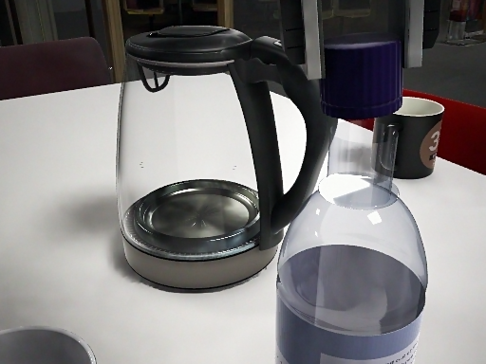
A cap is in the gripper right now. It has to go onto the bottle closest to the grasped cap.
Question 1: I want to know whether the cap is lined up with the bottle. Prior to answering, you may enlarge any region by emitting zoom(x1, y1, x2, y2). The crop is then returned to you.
zoom(200, 20, 480, 300)
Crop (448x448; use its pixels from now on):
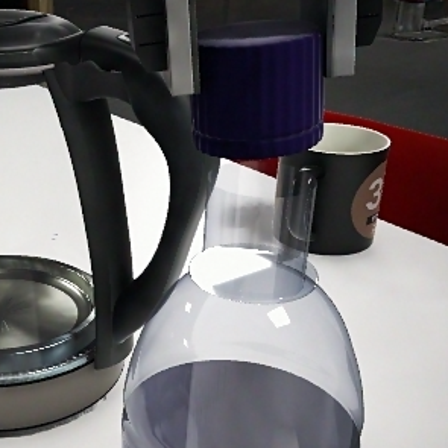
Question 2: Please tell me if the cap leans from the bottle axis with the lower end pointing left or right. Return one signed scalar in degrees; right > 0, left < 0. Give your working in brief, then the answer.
Lower end at (256, 139)
20 mm back along its center line: (254, 54)
If it were straight, that would be at (264, 53)
The difference has a component of 9.7 px left
At about 4.59 px/mm, that's 9.7 / 4.59 = 2.1 mm
Its top leans asin(2.1 / 20) = 6° that way, so its lower end points right
Answer: 6
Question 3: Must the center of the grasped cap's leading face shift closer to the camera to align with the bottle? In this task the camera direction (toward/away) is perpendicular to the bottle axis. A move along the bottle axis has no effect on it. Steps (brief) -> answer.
Lower end at (256, 139), bottle at (252, 269)
Gap along the axis ≈ 30.8 mm
Pushed straight on, it lands at (245, 258)
Its miss has a component of 9.9 px farther from the camera
Scale that way ≈ 1.73 px/mm
Offset = 9.9 / 1.73 = 5.7 mm
Answer: Yes
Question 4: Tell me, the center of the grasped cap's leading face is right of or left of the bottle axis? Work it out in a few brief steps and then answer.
Lower end at (256, 139), bottle at (252, 269)
Gap along the axis ≈ 30.8 mm
Pushed straight on, it lands at (245, 258)
Its miss has a component of 7.9 px left
Scale that way ≈ 4.13 px/mm
Offset = 7.9 / 4.13 = 1.9 mm
Answer: Left
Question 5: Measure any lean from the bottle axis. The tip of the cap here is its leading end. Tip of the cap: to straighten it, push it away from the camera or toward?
Toward
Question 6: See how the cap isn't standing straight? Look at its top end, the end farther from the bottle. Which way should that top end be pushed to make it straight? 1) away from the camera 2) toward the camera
1
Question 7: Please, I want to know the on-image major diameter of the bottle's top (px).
129 px
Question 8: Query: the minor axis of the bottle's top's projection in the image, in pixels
54 px
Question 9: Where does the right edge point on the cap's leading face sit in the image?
(323, 137)
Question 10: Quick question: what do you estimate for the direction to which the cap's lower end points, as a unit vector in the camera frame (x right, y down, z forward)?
[0.13, 0.89, 0.43]
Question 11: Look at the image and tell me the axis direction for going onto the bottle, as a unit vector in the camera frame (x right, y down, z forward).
[0.02, 0.90, 0.43]
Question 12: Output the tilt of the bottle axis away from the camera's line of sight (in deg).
64°
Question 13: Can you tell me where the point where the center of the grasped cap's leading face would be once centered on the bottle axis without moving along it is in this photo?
(264, 147)
